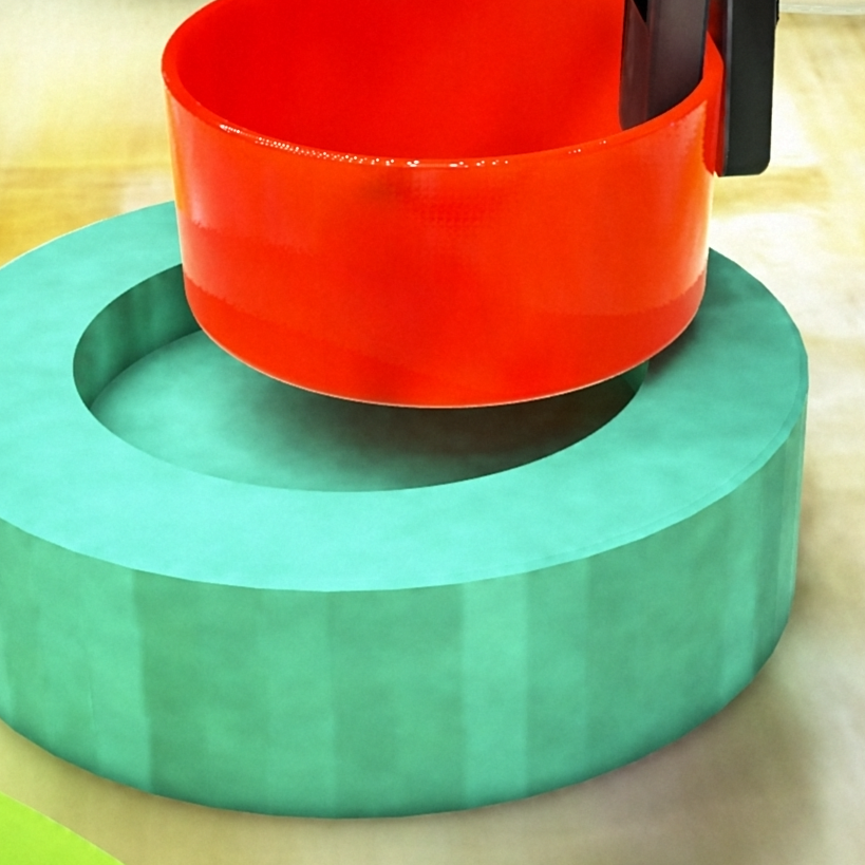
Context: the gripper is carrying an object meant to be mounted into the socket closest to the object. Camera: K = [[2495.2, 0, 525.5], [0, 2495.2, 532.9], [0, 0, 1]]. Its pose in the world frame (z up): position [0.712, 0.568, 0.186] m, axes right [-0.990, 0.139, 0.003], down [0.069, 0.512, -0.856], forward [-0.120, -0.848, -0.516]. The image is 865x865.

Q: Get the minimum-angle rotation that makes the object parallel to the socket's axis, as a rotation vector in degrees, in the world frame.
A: [1, 0, 0]
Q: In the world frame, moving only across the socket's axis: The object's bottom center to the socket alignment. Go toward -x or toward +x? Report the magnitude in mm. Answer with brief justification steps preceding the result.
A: Move to the right ≈ -11.6 mm, along [-1.00, 0.09, 0.00]
Move further from the camera ≈ -10.8 mm, along [-0.09, -1.00, 0.00]
x: -11.6 × -1.0 + -10.8 × -0.09 = 12.6 mm
=> +x, 12.6 mm
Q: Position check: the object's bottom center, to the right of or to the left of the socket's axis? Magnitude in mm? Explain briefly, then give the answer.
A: Bottom at [446, 286], socket at [362, 348]
Gap along the axis ≈ 3.8 mm
Pushed straight in, it lands at [446, 311]
Its miss has a component of 85.0 px to the right
Scale that way ≈ 7.32 px/mm
Offset = 85.0 / 7.32 = 11.6 mm
=> right, 11.6 mm
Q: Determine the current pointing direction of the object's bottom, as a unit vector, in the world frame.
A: [0.00, -0.03, -1.00]
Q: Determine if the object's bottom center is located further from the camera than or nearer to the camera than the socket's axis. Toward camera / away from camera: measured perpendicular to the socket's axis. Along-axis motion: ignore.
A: further
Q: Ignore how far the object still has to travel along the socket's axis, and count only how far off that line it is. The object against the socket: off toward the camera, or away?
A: away
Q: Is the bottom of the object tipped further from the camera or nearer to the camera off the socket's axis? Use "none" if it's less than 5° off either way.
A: none
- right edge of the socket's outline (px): [648, 342]
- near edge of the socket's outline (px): [361, 492]
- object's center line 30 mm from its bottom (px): [442, 82]
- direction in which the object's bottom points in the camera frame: [0.00, 0.84, 0.54]
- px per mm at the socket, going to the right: 7.4
